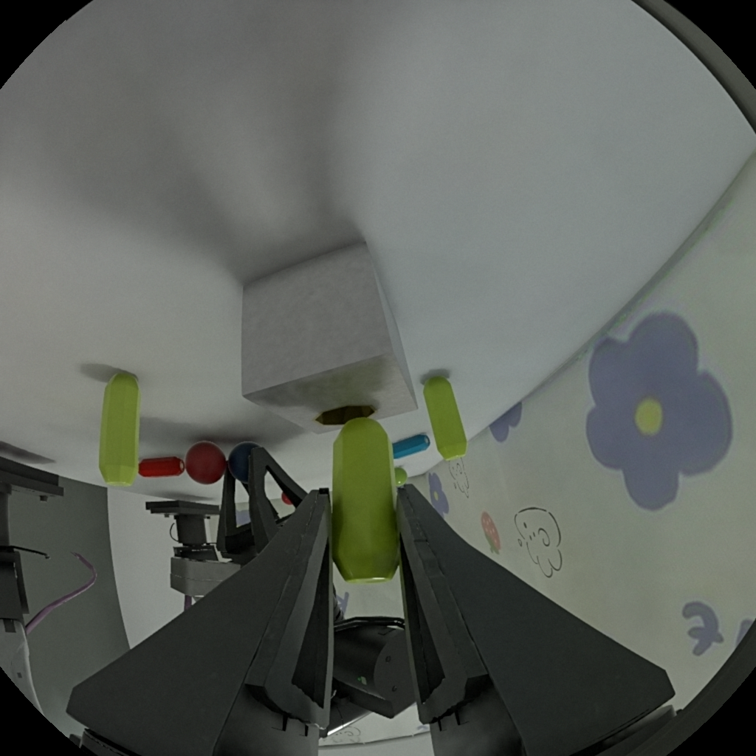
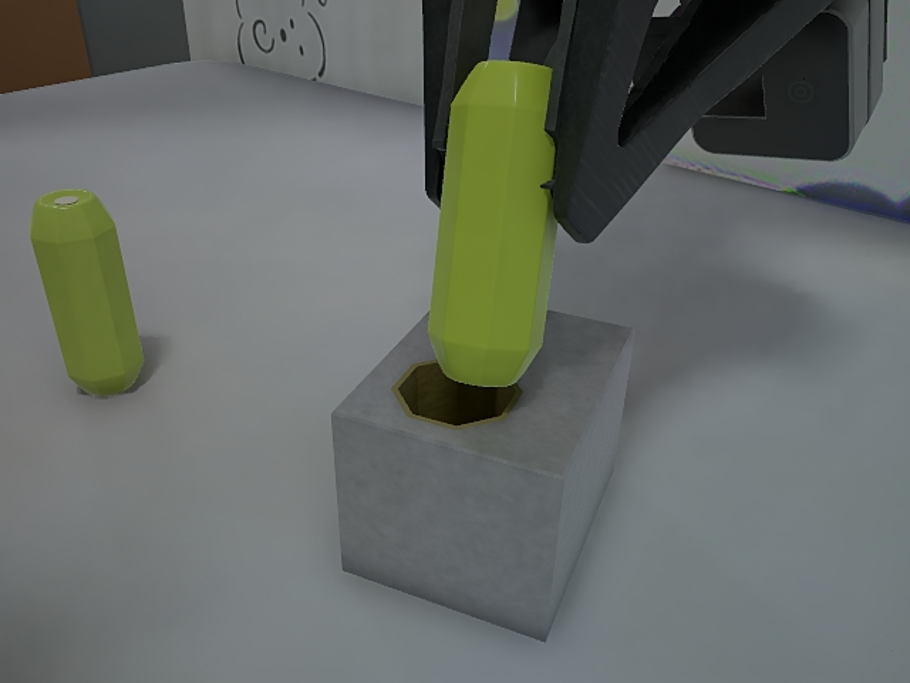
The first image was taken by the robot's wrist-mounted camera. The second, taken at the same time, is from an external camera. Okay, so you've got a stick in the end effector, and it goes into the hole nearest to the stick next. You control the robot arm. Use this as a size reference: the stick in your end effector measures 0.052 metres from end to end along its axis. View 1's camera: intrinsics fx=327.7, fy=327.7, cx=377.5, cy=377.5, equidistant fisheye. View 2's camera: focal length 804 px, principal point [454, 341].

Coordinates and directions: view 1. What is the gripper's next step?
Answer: Swing the stick's rear end 8° right and 19° to the far side, pivoting on its leading end. Shift the stick 5.2 mm left. Then slide it straight in.
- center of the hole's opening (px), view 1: [345, 416]
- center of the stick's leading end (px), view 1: [362, 427]
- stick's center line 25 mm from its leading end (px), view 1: [364, 494]
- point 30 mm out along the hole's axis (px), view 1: [360, 500]
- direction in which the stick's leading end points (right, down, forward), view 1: [-0.05, -0.74, 0.67]
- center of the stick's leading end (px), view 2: [480, 377]
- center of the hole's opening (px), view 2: [457, 390]
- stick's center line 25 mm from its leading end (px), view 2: [497, 234]
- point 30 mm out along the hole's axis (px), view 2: [460, 237]
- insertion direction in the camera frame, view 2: [-0.02, 0.86, 0.51]
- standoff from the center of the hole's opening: 5.1 mm
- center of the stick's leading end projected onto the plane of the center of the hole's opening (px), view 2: [479, 401]
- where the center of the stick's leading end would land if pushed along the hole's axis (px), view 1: [359, 413]
